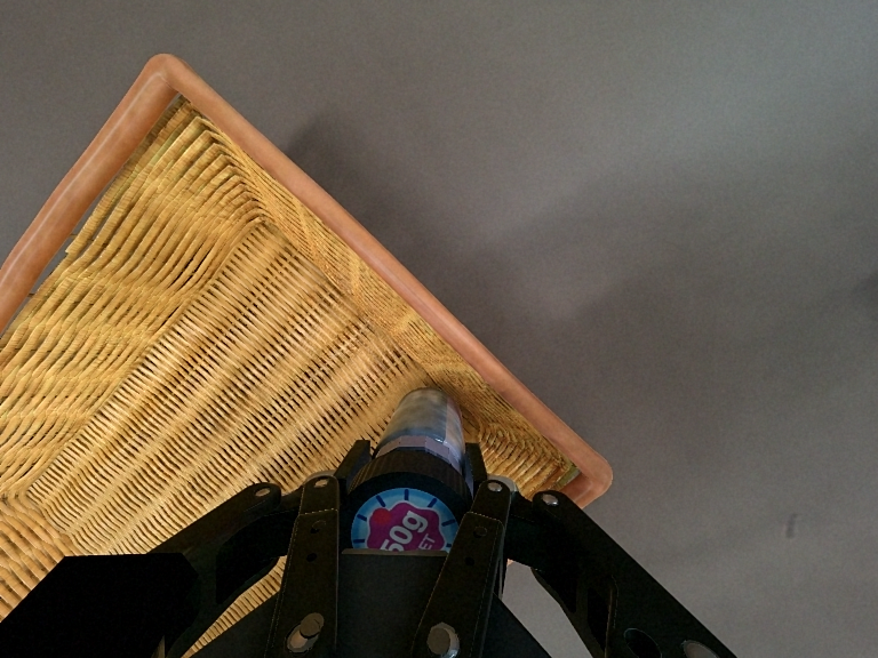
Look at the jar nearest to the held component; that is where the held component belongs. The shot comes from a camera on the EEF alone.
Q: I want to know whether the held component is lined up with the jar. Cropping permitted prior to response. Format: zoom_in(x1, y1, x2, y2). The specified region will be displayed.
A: zoom_in(280, 380, 530, 630)
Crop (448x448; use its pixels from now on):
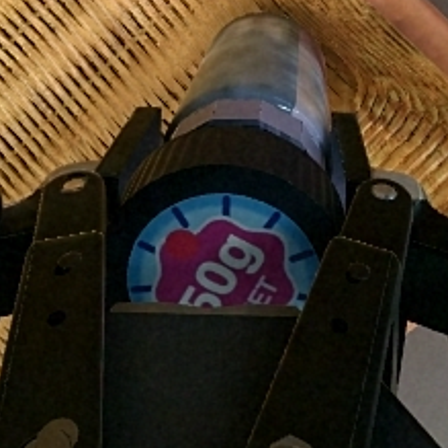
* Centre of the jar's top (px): x=238, y=203
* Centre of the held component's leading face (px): x=232, y=230
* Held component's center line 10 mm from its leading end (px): x=225, y=268
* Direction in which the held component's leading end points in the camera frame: [0.02, -0.14, 0.99]
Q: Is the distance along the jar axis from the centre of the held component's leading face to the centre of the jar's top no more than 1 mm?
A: No
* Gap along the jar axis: 12.2 mm
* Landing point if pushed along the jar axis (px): x=239, y=194
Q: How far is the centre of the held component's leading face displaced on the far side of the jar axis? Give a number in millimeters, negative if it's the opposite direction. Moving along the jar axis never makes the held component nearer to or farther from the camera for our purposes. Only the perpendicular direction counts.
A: -2.5
